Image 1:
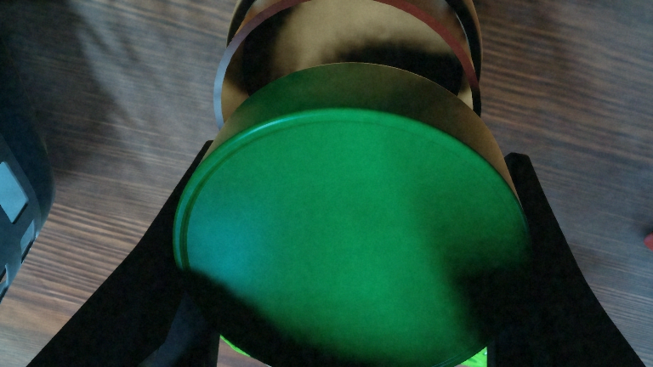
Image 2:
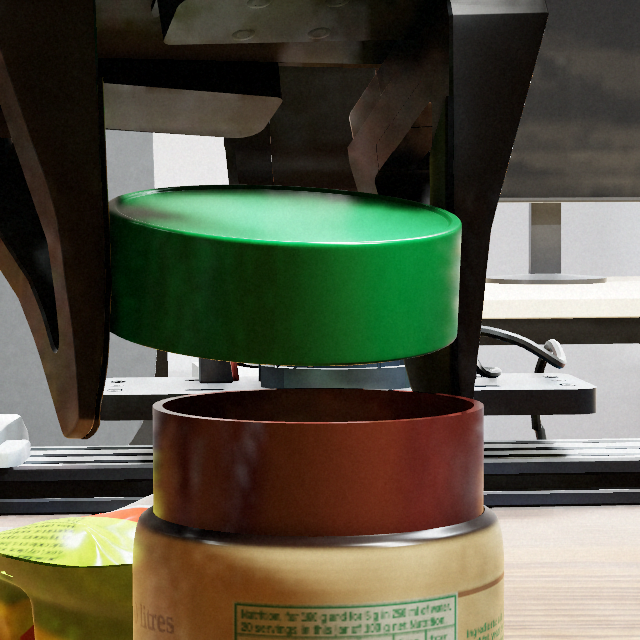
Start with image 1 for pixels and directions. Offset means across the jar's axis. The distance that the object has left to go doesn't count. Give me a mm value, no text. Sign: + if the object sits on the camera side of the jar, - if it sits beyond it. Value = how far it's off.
-13.2
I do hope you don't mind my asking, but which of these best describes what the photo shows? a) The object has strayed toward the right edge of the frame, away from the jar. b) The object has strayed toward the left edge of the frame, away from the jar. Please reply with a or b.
a
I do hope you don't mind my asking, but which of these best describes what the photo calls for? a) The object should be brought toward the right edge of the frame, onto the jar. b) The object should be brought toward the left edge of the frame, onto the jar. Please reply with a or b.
b
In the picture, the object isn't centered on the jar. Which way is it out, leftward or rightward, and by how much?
Rightward, 4.2 mm
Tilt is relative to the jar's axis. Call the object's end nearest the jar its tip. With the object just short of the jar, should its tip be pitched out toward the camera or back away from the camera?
Out toward the camera
